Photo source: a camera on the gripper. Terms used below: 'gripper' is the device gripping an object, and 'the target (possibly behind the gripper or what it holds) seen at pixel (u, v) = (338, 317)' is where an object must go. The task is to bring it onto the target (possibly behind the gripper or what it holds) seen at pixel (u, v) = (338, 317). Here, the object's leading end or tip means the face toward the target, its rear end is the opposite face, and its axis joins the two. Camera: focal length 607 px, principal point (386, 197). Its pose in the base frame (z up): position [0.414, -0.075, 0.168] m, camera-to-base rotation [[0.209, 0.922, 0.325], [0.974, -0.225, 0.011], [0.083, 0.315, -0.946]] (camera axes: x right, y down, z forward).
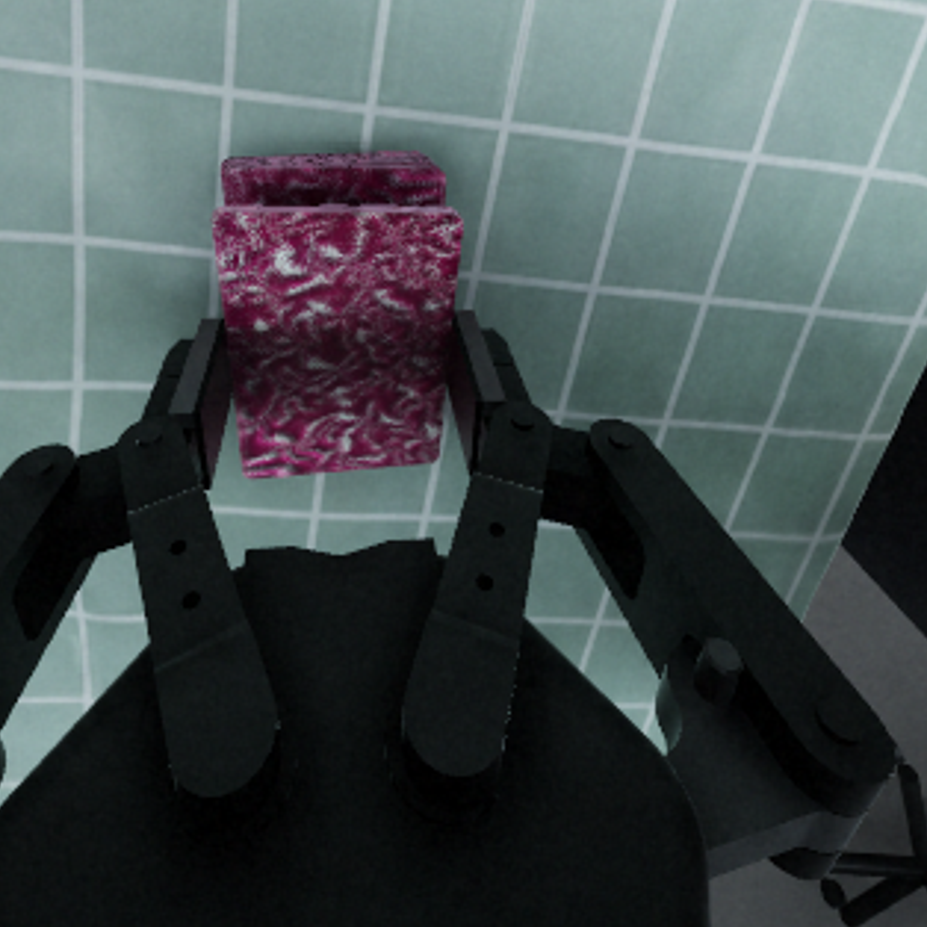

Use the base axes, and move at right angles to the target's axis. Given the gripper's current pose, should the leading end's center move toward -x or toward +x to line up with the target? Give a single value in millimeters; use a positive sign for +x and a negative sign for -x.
-2.8

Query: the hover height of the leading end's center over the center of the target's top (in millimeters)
11.2 mm

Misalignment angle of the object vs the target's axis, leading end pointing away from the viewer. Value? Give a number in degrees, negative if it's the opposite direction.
-10

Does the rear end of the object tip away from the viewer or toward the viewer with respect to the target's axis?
away

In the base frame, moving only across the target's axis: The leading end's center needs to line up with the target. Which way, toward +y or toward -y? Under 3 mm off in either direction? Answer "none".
none

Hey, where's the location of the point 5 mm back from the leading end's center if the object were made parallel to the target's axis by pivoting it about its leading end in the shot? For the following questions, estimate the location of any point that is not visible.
(340, 357)

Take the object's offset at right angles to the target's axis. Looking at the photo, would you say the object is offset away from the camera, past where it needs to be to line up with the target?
Yes

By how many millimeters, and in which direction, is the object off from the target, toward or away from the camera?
2.8 mm away from the camera

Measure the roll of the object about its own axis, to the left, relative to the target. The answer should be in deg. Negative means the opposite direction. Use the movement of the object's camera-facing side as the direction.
0

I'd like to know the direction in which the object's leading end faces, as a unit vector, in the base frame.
[-0.16, 0.04, -0.99]

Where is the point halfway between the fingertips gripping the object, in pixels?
(340, 347)

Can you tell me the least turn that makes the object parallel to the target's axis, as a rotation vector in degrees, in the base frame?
[-2, -9, 0]

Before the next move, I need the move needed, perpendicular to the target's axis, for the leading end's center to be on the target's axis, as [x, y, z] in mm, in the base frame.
[-2.8, 0.3, 0.0]

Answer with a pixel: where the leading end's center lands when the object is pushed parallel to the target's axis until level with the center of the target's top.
(339, 326)

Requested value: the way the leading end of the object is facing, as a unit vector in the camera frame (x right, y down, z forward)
[-0.07, -0.47, 0.88]

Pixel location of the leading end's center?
(339, 347)
